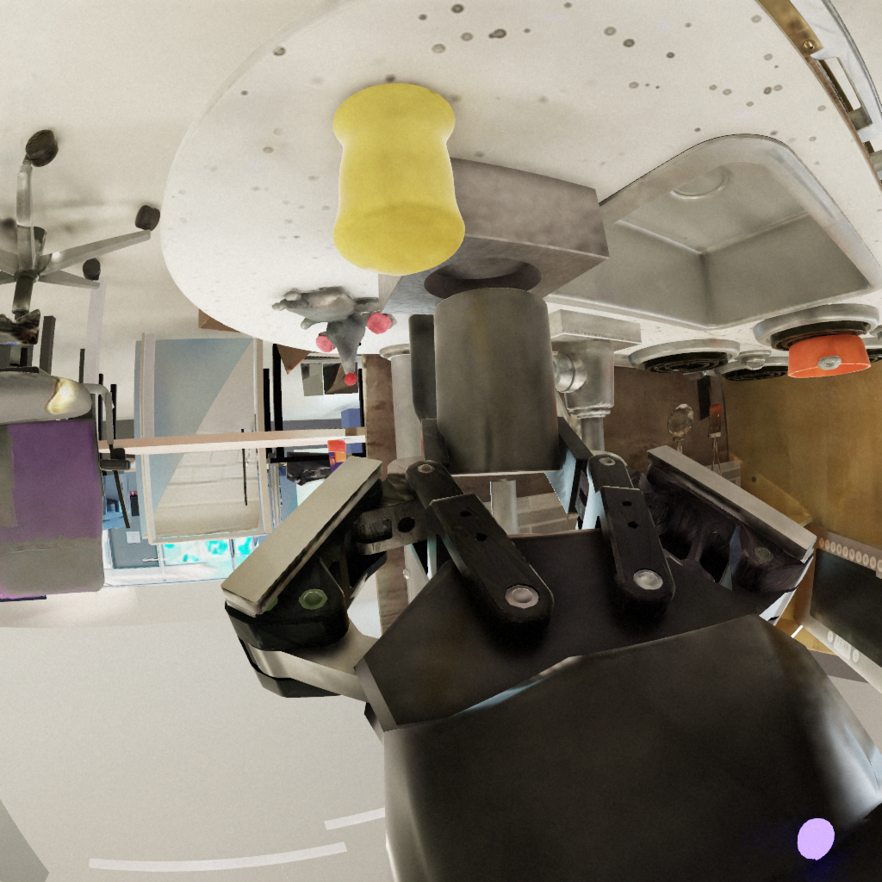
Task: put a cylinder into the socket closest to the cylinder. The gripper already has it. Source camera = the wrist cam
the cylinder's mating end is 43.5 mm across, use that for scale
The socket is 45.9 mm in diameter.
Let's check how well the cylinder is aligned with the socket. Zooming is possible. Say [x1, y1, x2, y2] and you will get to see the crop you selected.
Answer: [330, 200, 630, 500]
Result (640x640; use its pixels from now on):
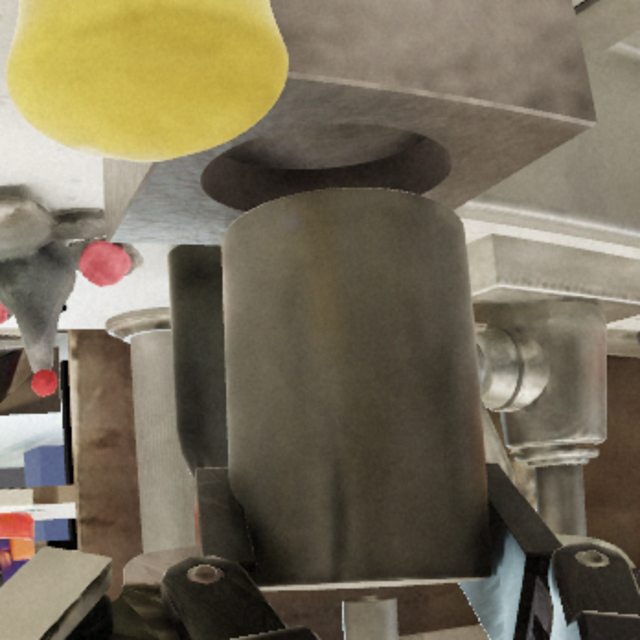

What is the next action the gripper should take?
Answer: Tilt the cylinder's rear end 5 degrees away from the viewer, pivoting on its leading end. Move the cylinder 2 mm to the left. Then slide it straight in.
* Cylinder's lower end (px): (343, 237)
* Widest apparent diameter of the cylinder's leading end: 243 px
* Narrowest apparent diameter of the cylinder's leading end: 92 px
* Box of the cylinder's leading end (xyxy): [221, 185, 464, 278]
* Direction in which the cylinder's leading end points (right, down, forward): [-0.04, -0.99, 0.10]
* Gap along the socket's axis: 12 mm
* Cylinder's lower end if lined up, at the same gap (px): (332, 238)
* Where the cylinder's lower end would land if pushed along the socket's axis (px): (337, 174)
